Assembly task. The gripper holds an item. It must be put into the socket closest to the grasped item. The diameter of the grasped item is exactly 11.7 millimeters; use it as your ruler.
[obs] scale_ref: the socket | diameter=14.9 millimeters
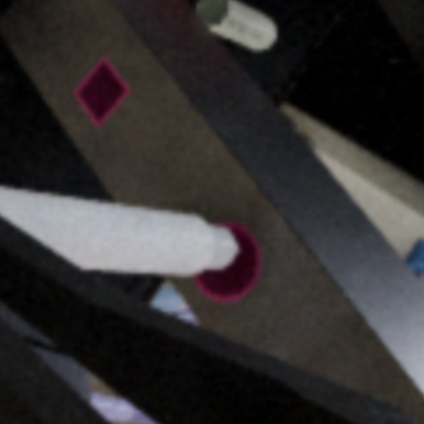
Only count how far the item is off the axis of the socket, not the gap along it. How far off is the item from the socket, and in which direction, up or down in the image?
3 mm up
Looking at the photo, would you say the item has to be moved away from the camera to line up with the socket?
Yes
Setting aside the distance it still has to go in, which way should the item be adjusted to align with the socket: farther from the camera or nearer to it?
Farther
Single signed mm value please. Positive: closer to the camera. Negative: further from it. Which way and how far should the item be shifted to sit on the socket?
-3
